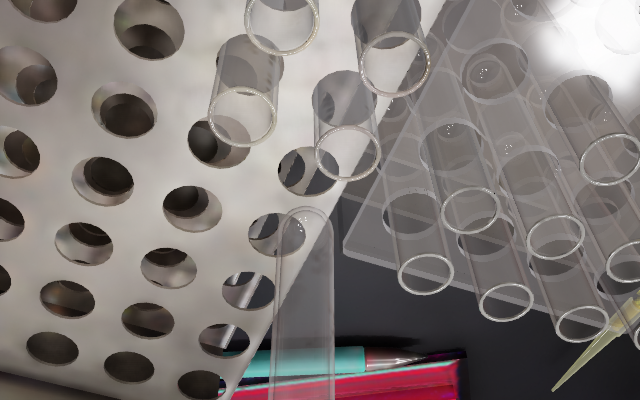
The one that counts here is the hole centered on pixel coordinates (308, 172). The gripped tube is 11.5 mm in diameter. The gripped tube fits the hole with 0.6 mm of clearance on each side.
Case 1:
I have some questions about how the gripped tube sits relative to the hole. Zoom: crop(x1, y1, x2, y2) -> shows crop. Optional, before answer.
crop(150, 40, 470, 360)
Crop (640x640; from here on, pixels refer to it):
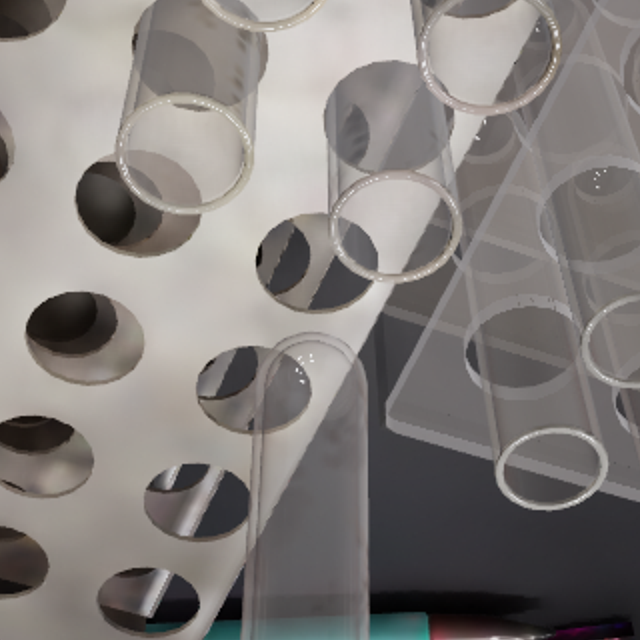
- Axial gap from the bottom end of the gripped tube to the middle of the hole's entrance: 2.1 mm
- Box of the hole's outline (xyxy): [255, 213, 378, 313]
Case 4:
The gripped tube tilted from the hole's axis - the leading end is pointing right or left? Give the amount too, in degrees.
Right, 1.5 degrees
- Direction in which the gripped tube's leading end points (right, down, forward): [0.01, -0.73, 0.68]
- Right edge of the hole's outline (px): (379, 264)
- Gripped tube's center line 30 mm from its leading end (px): (306, 586)
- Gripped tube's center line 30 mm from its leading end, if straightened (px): (314, 550)
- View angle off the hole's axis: 34.8 degrees
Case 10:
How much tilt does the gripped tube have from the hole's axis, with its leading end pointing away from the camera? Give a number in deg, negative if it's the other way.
-10.0
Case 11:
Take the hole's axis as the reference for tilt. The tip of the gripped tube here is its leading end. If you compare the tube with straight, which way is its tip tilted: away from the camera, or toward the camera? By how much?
Toward the camera, 10.0 degrees
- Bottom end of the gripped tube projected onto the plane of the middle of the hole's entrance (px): (312, 333)
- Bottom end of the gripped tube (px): (312, 345)
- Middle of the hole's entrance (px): (316, 264)
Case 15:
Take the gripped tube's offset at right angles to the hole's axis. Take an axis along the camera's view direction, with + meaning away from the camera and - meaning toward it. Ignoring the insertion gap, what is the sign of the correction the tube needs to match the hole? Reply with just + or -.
-
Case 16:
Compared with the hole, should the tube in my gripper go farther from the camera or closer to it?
It should go closer to the camera.
